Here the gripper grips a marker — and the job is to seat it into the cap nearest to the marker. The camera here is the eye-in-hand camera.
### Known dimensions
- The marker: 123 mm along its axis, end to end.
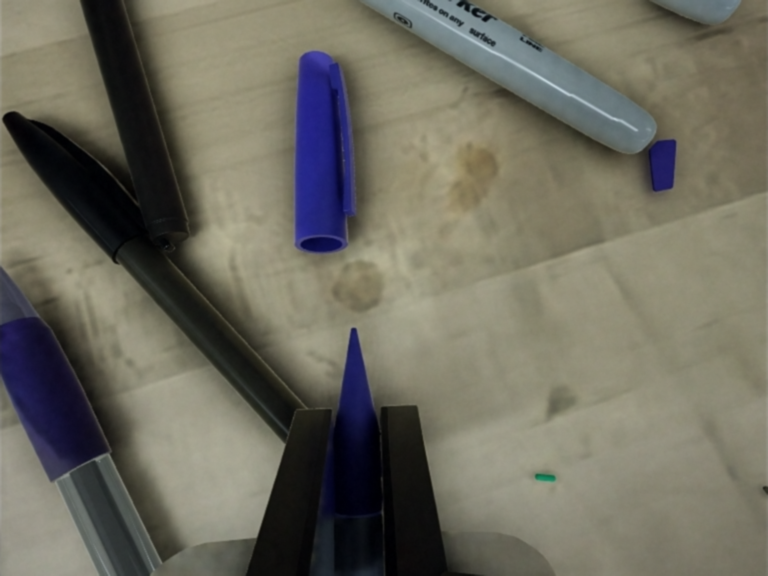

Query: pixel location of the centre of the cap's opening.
(321, 244)
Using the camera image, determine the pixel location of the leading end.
(353, 327)
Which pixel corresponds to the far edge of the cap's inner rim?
(322, 251)
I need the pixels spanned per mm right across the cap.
4.5
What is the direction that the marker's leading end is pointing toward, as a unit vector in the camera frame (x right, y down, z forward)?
[-0.05, -0.97, 0.25]
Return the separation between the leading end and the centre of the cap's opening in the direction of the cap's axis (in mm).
20.7 mm
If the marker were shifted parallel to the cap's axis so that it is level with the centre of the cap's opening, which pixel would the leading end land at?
(349, 227)
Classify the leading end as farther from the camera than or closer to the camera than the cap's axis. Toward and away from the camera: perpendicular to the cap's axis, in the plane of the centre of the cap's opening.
Closer
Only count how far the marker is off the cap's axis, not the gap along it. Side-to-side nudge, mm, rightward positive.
-6.0 mm
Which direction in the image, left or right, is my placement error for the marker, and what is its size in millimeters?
Right, 6.0 mm
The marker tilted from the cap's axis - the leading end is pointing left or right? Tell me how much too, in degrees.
Right, 1°
